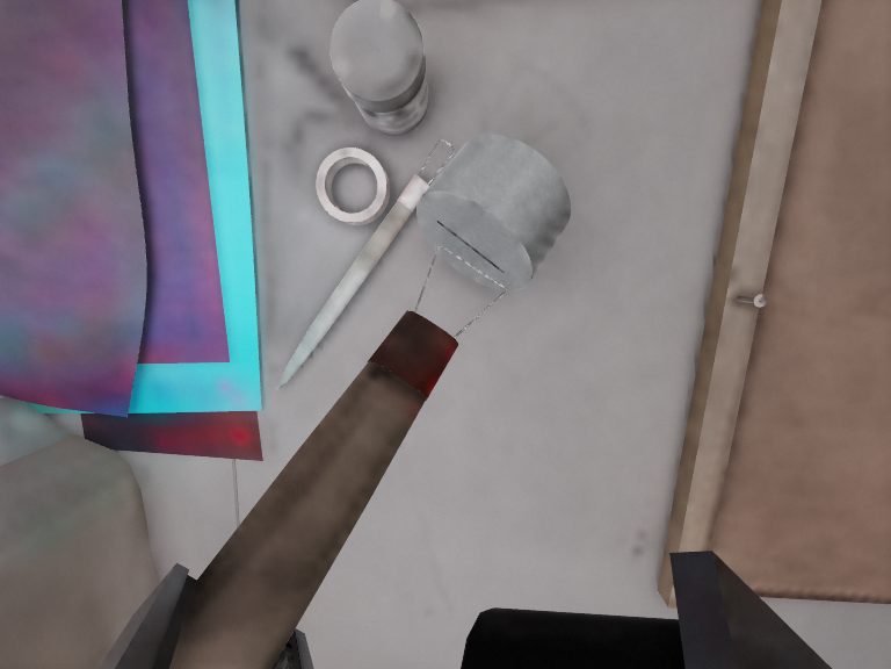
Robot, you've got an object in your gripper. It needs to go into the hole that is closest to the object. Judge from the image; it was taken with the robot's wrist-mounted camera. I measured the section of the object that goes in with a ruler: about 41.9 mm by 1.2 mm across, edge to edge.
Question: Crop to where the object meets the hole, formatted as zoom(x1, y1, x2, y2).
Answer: zoom(250, 170, 620, 540)
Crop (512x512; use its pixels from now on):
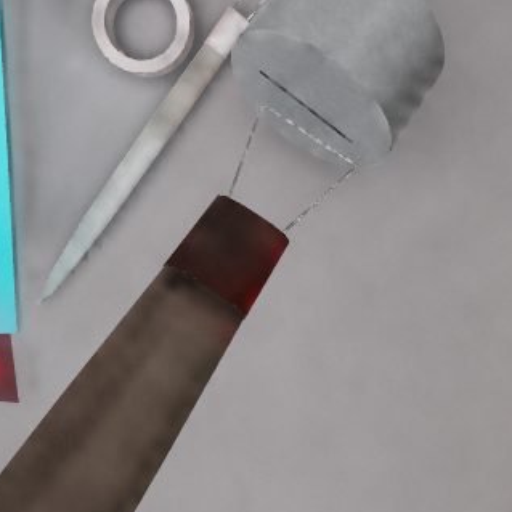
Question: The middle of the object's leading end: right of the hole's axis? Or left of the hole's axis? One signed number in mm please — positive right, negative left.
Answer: 7.1
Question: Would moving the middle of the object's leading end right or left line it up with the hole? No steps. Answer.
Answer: left
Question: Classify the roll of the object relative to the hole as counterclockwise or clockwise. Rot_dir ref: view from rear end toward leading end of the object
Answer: counterclockwise
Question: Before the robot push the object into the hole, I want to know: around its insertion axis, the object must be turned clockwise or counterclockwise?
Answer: Clockwise
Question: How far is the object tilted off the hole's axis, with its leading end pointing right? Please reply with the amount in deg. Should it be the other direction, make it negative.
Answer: -0.7
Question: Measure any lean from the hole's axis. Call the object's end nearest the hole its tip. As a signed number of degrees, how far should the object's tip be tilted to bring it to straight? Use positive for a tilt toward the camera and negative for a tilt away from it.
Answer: +22.7°
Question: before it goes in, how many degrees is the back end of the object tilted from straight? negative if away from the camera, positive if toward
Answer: +22.7°
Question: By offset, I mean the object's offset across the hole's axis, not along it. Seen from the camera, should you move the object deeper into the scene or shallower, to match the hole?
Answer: Shallower
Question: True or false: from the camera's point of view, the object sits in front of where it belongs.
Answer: False
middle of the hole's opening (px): [306, 107]
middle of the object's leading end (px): [310, 134]
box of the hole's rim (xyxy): [259, 71, 352, 142]
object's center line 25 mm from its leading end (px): [282, 175]
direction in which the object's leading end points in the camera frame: [0.43, -0.68, 0.60]
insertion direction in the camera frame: [0.56, -0.79, 0.24]
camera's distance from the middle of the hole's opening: 19.0 cm
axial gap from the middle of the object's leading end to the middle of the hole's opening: 6.1 mm
